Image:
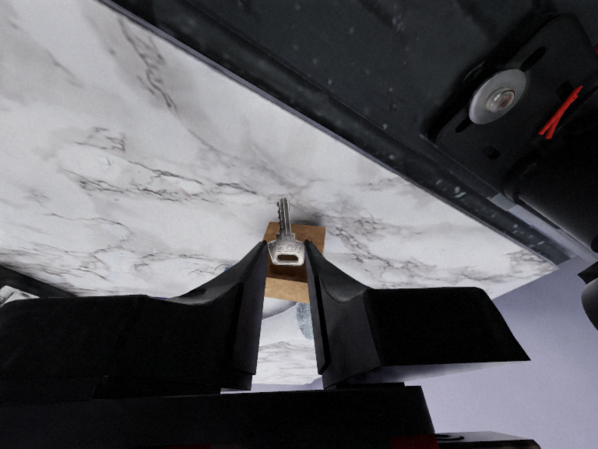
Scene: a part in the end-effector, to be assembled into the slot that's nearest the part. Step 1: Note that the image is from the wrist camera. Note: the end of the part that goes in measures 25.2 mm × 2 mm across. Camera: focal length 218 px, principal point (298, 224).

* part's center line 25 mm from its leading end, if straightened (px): (285, 240)
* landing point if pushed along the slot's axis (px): (288, 270)
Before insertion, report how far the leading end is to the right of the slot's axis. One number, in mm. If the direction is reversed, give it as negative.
0
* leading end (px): (288, 264)
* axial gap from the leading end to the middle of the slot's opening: 8 mm
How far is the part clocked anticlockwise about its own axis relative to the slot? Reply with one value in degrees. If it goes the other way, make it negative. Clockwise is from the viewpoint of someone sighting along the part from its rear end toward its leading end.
5
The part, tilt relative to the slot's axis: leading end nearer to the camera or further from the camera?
nearer
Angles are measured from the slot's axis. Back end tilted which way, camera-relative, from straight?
Away from the camera.
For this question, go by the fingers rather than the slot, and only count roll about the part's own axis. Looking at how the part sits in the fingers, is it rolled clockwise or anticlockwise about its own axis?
clockwise
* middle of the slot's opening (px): (288, 271)
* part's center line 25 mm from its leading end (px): (285, 235)
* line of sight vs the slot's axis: 34 degrees
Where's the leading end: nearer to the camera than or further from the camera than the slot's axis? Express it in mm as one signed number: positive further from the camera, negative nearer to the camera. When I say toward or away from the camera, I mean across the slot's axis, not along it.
1
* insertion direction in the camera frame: [0.03, 0.72, 0.70]
